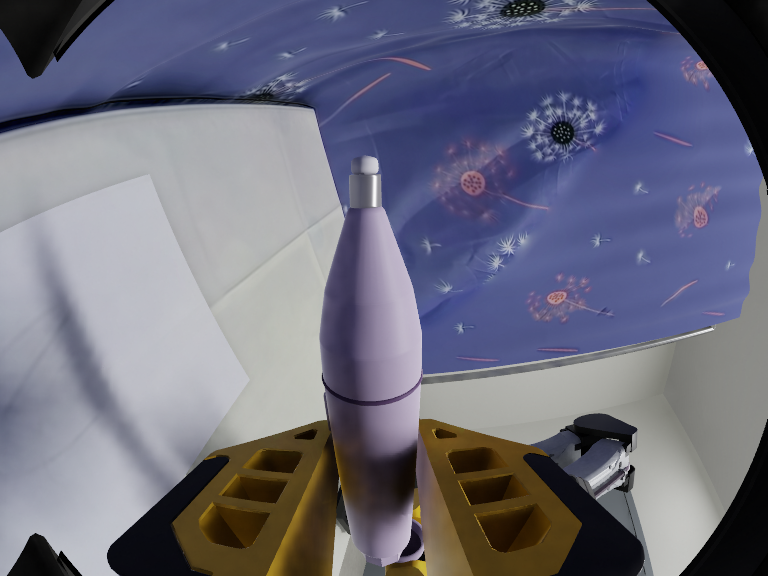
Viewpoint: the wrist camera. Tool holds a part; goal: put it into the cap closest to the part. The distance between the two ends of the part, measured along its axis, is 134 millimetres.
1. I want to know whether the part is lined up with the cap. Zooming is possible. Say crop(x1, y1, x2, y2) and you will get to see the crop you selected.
crop(280, 416, 440, 576)
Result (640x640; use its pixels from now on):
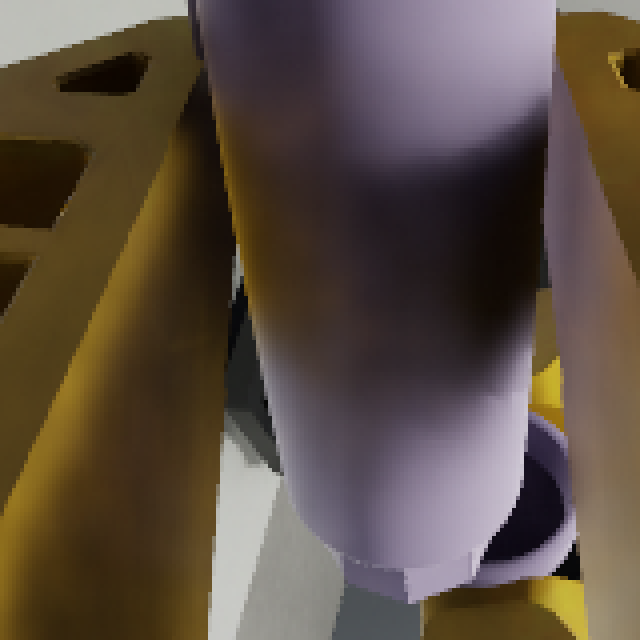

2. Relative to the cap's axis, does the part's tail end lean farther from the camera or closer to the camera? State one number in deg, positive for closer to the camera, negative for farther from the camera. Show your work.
Leading end at (407, 531)
50 mm back along its center line: (391, 257)
If it were straight, that would be at (392, 355)
The difference has a component of 102.2 px farther from the camera
At about 12.17 px/mm, that's 102.2 / 12.17 = 8.4 mm
Its tail end leans asin(8.4 / 50) = 10° that way, so its leading end points closer to the camera
Answer: -10

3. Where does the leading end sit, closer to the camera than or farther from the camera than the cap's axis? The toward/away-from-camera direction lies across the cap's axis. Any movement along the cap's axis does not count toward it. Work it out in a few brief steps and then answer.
Leading end at (407, 531), cap at (486, 486)
Gap along the axis ≈ 7.0 mm
Pushed straight in, it lands at (409, 547)
Its miss has a component of 61.8 px closer to the camera
Scale that way ≈ 8.4 px/mm
Offset = 61.8 / 8.4 = 7.4 mm
Answer: closer

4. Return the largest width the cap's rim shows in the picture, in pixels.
174

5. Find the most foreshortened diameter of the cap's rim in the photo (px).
150

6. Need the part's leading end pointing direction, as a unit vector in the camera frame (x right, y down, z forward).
[0.02, 0.94, 0.35]

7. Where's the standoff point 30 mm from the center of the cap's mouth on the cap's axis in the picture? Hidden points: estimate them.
(495, 393)
